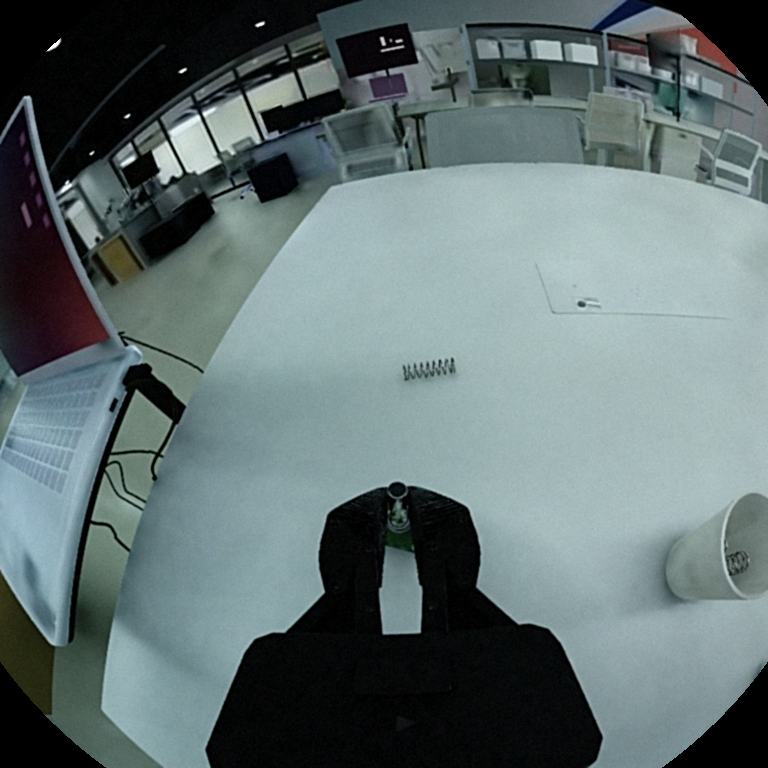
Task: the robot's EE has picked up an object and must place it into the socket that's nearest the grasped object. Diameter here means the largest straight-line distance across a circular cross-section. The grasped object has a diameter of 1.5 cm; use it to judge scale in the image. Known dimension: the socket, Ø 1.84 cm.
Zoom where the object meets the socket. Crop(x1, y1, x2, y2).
crop(350, 460, 450, 560)
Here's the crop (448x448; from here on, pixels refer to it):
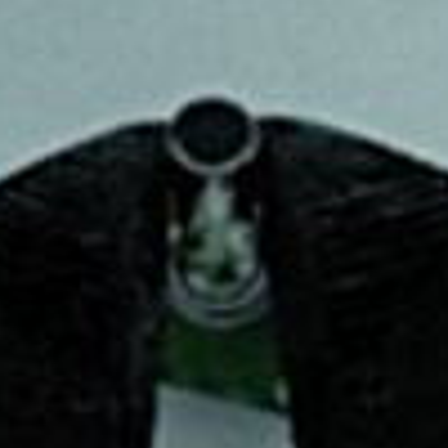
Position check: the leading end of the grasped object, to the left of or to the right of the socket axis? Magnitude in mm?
0.5 mm right
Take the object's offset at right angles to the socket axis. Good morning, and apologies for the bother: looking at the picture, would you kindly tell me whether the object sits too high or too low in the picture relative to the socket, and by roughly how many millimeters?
Too low, by 3.1 mm
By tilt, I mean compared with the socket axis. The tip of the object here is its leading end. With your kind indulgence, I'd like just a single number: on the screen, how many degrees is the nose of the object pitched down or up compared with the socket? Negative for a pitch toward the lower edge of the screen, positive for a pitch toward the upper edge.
-2°
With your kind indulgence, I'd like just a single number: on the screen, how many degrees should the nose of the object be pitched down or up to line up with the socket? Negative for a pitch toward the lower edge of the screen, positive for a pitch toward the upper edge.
+2°
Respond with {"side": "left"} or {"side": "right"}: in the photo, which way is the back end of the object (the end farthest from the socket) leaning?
{"side": "right"}
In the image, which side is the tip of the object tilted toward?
Left
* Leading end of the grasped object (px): (218, 269)
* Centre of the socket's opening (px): (224, 262)
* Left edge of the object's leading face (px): (168, 270)
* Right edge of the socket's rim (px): (282, 257)
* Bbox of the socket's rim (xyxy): [167, 206, 282, 317]
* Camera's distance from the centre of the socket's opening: 23.6 cm
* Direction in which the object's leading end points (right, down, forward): [0.05, 0.64, 0.77]
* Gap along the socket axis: 7.8 mm
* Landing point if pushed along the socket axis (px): (228, 280)
